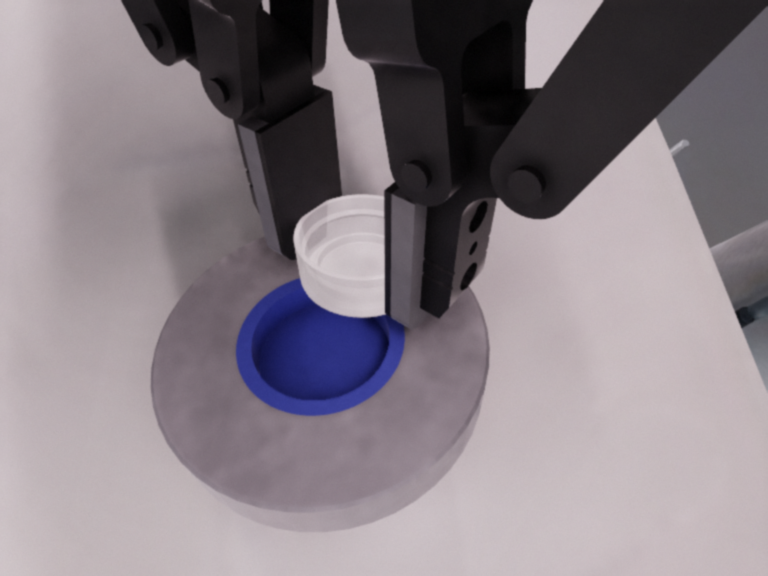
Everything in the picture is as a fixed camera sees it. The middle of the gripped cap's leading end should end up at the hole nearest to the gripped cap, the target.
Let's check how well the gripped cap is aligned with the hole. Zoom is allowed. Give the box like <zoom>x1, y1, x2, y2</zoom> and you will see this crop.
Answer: <zoom>190, 150, 510, 470</zoom>
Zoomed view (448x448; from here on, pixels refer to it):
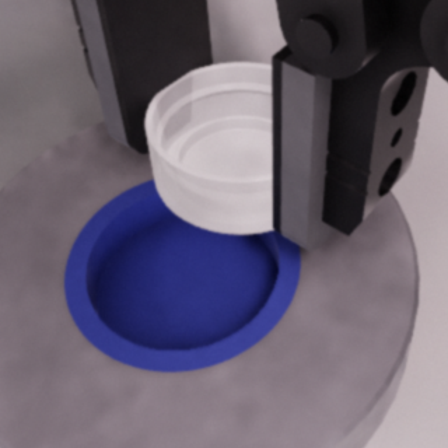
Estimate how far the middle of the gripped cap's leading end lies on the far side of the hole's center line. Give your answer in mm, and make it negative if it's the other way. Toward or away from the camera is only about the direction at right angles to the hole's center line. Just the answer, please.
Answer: 15.8
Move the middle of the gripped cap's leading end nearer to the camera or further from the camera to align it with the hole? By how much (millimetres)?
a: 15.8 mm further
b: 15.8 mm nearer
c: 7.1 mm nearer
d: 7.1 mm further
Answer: b
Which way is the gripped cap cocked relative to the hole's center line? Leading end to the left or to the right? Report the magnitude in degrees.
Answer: 5° left
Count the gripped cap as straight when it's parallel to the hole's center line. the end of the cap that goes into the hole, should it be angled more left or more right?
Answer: right
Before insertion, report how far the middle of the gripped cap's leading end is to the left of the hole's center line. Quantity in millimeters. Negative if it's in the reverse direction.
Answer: -12.8
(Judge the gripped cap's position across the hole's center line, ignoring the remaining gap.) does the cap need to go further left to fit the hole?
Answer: yes
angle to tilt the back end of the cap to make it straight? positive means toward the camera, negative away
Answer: +6°
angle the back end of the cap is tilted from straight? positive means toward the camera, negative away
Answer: -6°
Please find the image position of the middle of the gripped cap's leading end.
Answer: [241, 173]
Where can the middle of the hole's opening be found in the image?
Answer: [182, 262]
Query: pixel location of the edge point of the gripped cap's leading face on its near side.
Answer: [256, 236]
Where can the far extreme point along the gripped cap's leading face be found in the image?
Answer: [229, 119]
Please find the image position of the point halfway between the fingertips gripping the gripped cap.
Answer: [240, 136]
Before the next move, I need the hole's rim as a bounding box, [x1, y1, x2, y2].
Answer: [86, 188, 279, 350]
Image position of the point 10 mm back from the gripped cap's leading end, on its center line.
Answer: [241, 130]
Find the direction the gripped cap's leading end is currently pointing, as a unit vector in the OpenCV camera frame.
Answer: [-0.02, 0.72, 0.70]
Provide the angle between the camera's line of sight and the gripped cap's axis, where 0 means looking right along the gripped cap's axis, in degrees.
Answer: 47
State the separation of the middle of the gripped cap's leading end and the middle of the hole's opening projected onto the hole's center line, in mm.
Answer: 2.0
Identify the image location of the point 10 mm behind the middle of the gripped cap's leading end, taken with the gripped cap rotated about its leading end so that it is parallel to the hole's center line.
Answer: [237, 134]
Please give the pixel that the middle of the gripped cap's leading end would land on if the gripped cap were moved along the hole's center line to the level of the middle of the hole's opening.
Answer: [242, 180]
